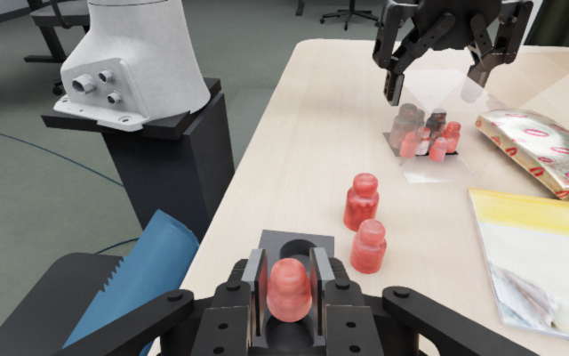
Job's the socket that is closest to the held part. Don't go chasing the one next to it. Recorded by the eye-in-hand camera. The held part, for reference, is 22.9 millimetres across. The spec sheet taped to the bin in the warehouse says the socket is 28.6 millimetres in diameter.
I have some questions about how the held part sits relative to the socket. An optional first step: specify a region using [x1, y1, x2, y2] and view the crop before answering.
[220, 226, 350, 356]
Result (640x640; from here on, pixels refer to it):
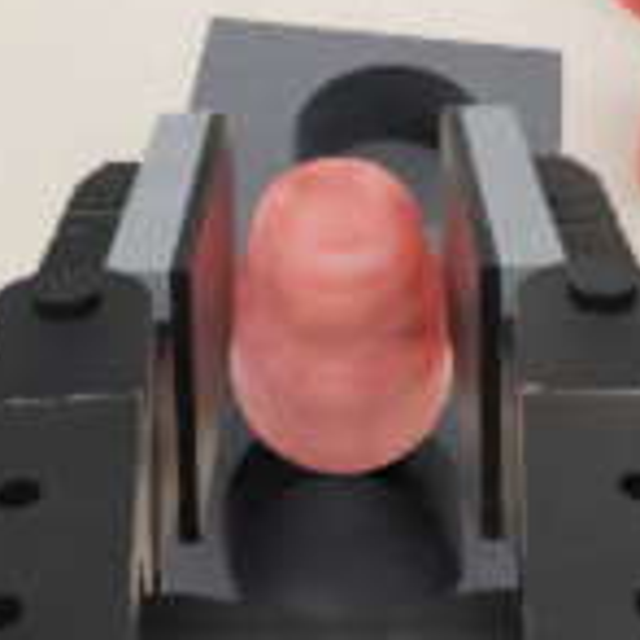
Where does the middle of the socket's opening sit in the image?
(345, 519)
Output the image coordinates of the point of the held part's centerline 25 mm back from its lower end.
(337, 240)
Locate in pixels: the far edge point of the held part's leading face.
(341, 262)
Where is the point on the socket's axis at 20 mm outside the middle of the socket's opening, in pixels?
(344, 428)
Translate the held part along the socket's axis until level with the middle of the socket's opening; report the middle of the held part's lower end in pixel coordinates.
(342, 493)
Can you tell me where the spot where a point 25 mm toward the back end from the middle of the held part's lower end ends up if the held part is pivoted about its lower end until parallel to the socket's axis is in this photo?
(340, 219)
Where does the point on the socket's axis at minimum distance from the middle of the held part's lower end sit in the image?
(344, 390)
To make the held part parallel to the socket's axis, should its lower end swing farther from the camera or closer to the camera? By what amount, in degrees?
closer, 5°
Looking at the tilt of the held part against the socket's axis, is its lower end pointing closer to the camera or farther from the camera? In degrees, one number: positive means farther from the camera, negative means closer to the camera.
+5
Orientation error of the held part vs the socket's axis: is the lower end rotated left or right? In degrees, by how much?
right, 1°
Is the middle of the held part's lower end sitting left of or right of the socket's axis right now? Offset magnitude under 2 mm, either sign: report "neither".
neither
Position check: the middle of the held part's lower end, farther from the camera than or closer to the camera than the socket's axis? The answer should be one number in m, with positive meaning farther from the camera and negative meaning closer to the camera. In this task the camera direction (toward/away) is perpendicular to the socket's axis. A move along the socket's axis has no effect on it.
+0.0030
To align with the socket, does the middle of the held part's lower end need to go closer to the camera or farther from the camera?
closer
